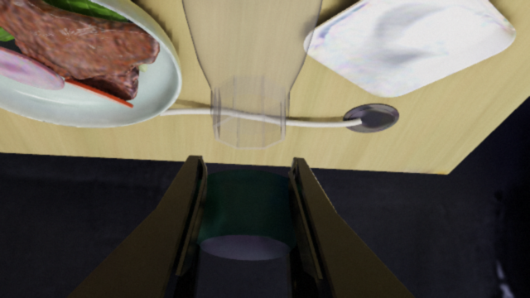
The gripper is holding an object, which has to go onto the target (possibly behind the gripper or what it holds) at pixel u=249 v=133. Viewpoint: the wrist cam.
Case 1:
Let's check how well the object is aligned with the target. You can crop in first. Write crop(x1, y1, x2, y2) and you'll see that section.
crop(140, 70, 350, 280)
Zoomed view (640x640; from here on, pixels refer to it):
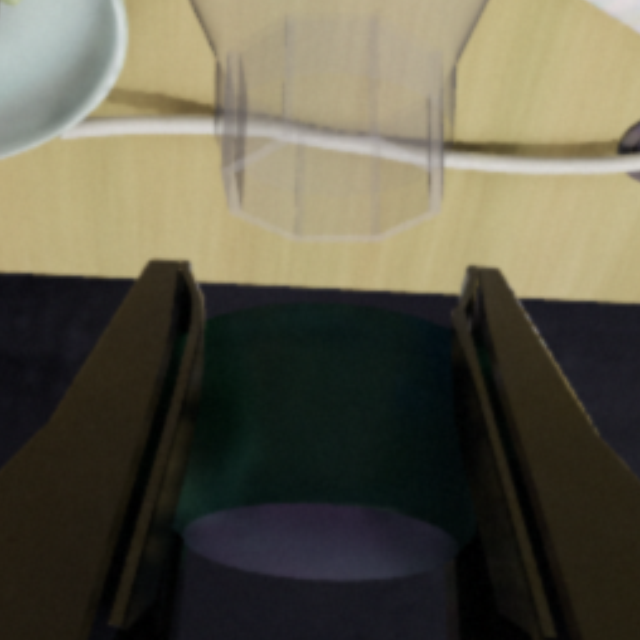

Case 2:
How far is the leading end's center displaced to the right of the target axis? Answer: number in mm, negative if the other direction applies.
-0.1

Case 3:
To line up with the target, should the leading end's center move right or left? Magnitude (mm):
Right, 0.1 mm

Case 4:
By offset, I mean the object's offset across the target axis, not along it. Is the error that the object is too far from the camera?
Yes

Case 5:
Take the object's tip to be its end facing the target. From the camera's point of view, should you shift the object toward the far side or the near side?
The near side

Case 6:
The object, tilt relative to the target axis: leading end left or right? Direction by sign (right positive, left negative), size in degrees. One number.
2

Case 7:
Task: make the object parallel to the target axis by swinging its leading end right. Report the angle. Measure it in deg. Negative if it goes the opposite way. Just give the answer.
-2
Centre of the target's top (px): x=334, y=192
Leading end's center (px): x=330, y=367
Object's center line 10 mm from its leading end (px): x=324, y=459
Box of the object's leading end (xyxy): [176, 302, 484, 420]
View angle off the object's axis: 68 deg
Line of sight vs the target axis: 61 deg
